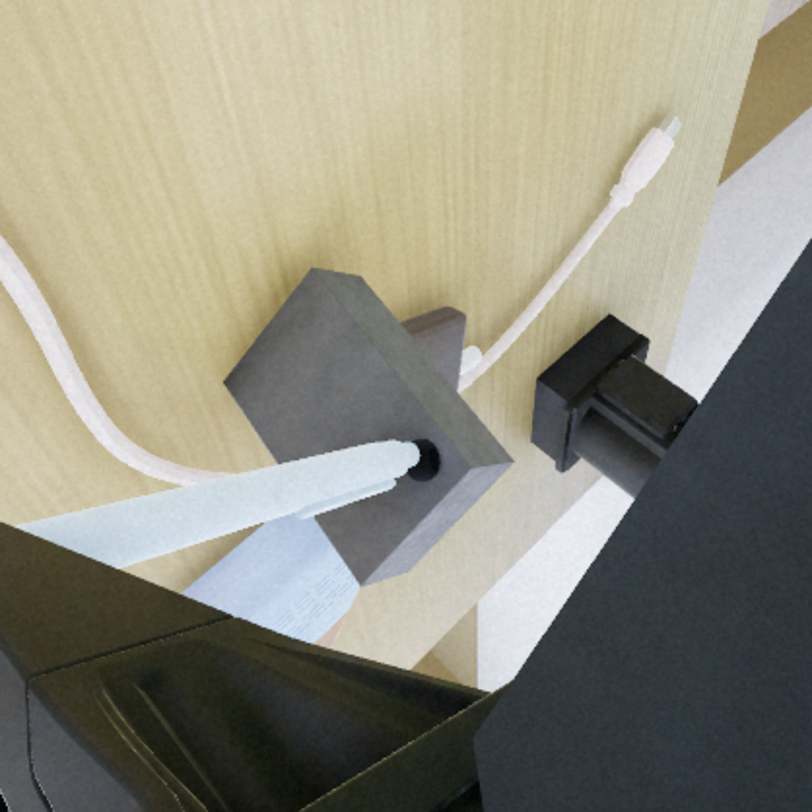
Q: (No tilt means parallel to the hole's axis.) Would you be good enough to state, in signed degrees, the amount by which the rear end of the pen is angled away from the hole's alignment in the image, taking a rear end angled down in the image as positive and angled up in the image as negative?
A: +4.1°
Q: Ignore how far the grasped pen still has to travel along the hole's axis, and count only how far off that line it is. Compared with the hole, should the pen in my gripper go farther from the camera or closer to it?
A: It should go closer to the camera.
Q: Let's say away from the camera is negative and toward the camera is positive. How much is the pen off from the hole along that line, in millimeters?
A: -2.7 mm
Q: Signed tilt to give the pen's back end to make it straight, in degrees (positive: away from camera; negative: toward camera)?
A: +5.2°
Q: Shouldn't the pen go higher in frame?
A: No
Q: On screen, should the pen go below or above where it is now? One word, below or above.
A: below
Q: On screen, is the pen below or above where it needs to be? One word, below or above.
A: above
